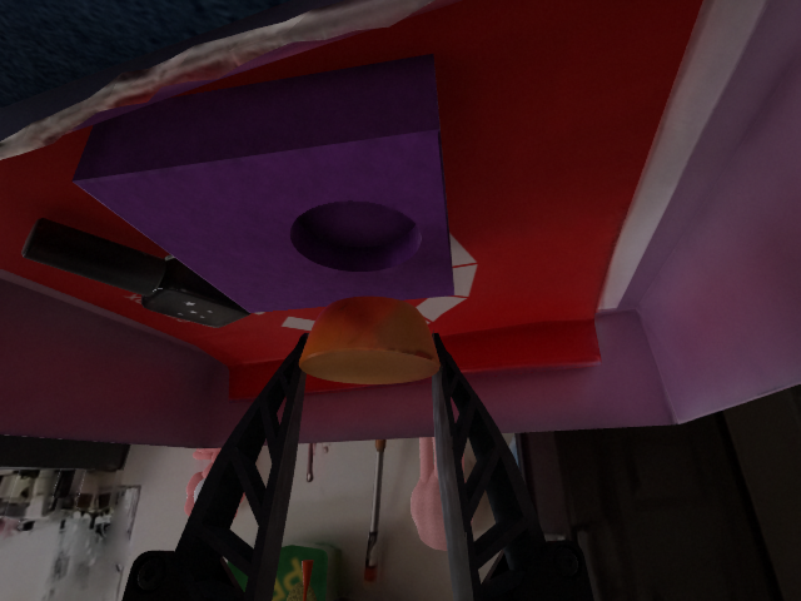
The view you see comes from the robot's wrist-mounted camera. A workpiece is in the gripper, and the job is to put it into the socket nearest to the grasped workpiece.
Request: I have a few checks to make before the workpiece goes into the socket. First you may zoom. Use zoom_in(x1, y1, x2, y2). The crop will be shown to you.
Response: zoom_in(220, 160, 470, 410)
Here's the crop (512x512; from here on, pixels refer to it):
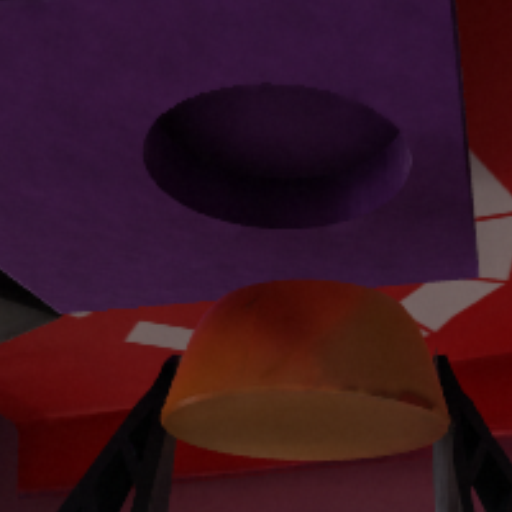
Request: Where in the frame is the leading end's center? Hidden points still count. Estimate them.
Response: (310, 319)
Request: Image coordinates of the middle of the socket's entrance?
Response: (278, 167)
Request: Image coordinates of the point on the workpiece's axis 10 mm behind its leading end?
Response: (308, 385)
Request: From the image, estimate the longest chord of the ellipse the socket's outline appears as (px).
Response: 268 px
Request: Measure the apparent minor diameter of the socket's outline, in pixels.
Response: 144 px
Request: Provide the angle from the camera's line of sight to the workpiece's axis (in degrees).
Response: 69°
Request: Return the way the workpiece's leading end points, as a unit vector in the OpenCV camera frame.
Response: [0.00, -0.92, 0.40]
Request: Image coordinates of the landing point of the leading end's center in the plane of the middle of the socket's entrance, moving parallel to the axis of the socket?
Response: (311, 198)
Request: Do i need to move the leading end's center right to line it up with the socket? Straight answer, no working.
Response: no
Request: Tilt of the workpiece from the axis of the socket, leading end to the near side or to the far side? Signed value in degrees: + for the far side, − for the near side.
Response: 0
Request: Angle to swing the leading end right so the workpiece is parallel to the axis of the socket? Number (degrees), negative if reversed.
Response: -1
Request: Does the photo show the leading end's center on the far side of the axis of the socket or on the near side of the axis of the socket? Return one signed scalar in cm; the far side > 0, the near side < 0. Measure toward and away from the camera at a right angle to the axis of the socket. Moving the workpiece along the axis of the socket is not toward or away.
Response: 0.9
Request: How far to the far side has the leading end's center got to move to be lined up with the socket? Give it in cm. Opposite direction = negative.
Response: -0.9
